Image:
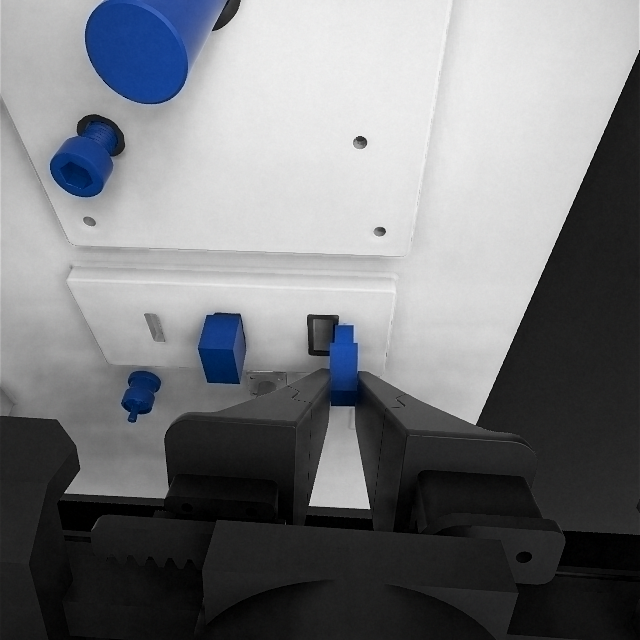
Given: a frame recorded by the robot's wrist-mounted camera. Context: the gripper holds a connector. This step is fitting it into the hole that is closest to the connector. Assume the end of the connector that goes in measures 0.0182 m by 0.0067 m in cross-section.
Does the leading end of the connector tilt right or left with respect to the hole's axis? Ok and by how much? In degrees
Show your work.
Leading end at (345, 341)
20 mm back along its center line: (343, 384)
If it were straight, that would be at (343, 385)
The difference has a component of 0.0 px right
At about 2.86 px/mm, that's 0.0 / 2.86 = 0.0 mm
Its back end leans asin(0.0 / 20) = 0° that way
Answer: 0 deg
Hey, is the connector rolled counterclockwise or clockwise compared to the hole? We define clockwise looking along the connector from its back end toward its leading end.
counterclockwise
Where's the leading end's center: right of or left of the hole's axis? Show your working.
Leading end at (345, 341), hole at (322, 336)
Gap along the axis ≈ 2.3 mm
Pushed straight in, it lands at (345, 336)
Its miss has a component of 22.2 px right
Scale that way ≈ 2.63 px/mm
Offset = 22.2 / 2.63 = 8.4 mm
Answer: right
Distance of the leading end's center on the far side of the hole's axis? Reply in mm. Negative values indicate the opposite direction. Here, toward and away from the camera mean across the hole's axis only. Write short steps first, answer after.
Leading end at (345, 341), hole at (322, 336)
Gap along the axis ≈ 2.3 mm
Pushed straight in, it lands at (345, 336)
Its miss has a component of 0.7 px toward the camera
Scale that way ≈ 1.69 px/mm
Offset = 0.7 / 1.69 = 0.4 mm
Answer: -0.4
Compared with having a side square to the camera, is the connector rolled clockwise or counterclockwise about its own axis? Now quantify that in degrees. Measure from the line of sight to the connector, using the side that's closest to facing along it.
2 deg counterclockwise
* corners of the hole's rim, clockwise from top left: (312, 319), (333, 319), (332, 352), (313, 351)
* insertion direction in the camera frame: [0.05, -0.75, 0.66]
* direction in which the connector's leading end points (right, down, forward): [0.05, -0.73, 0.68]
